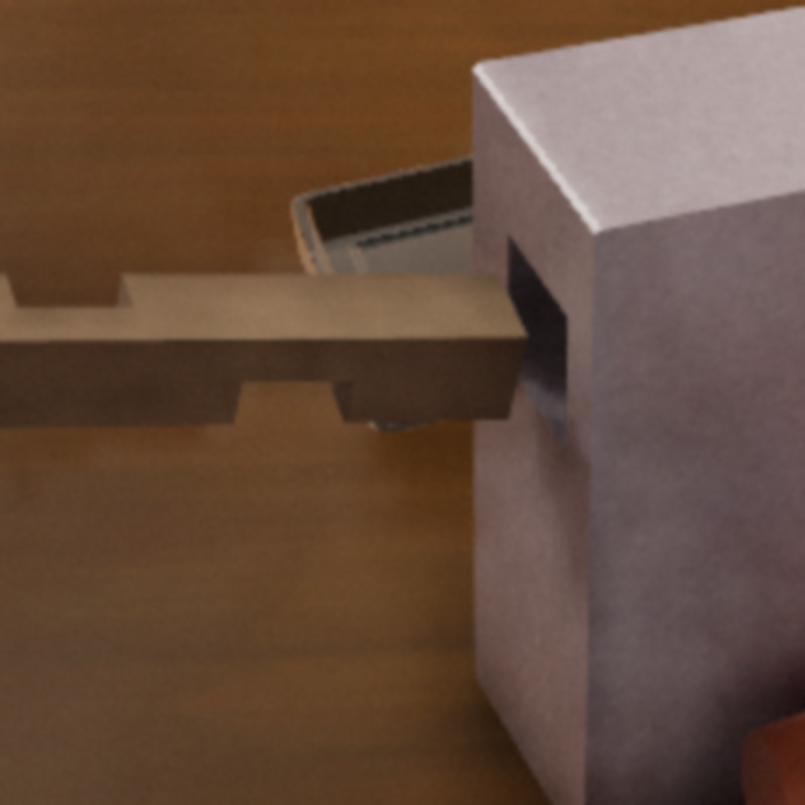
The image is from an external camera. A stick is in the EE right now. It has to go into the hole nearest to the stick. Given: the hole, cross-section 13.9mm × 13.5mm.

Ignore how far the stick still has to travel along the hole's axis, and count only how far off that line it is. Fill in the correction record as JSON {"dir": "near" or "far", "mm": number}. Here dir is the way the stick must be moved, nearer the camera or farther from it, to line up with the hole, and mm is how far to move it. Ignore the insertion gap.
{"dir": "near", "mm": 3}

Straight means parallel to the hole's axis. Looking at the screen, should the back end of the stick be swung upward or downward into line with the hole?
downward

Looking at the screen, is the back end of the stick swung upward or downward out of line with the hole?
upward

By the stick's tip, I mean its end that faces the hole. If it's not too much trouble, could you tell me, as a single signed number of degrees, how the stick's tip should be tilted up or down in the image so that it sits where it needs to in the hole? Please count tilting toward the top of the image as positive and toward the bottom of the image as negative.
+11°

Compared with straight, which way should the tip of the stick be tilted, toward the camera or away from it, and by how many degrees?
Toward the camera, 2°

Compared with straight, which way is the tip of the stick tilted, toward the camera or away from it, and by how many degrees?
Away from the camera, 2°

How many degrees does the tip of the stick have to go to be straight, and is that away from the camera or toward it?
2°, toward the camera
